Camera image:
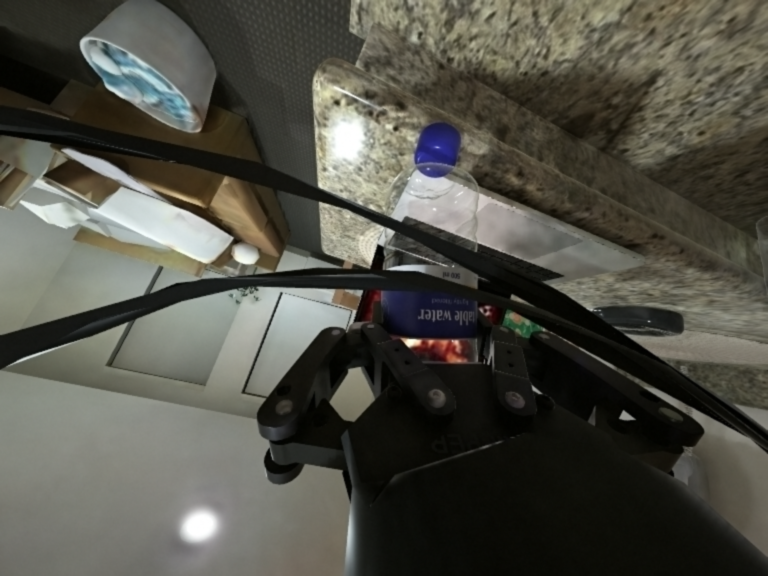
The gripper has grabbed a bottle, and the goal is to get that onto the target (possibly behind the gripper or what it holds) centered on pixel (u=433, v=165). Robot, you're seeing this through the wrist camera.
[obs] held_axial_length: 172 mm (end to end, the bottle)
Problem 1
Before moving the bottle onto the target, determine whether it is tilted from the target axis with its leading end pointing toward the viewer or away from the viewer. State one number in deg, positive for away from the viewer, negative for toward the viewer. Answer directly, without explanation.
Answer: -10
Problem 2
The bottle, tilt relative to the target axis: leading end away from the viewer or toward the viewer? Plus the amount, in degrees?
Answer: 10° toward
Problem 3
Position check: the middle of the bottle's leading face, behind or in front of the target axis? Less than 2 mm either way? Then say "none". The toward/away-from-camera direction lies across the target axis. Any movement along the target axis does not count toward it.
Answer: Behind
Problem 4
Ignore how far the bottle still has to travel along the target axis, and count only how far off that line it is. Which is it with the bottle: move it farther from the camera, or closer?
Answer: Move it closer to the camera, 5.4 mm.
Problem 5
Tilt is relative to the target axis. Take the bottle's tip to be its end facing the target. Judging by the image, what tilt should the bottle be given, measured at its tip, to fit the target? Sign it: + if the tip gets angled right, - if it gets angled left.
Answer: 12°
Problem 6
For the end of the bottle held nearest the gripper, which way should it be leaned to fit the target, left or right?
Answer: left
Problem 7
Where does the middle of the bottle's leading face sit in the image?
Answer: x=429, y=184
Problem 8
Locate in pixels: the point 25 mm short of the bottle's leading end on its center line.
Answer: x=428, y=217
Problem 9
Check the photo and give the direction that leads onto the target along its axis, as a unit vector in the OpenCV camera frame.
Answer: [0.26, -0.94, 0.23]
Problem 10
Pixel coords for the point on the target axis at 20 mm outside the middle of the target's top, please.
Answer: x=427, y=188
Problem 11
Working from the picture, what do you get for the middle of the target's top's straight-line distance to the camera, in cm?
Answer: 18.6 cm
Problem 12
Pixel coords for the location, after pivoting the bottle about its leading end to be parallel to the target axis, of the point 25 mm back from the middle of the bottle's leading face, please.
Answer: x=421, y=213
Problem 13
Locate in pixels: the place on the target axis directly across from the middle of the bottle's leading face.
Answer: x=430, y=178
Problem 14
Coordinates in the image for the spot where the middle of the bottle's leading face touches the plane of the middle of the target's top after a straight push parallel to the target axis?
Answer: x=432, y=170
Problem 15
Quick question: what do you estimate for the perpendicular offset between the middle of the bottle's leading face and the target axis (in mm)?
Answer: 5.5
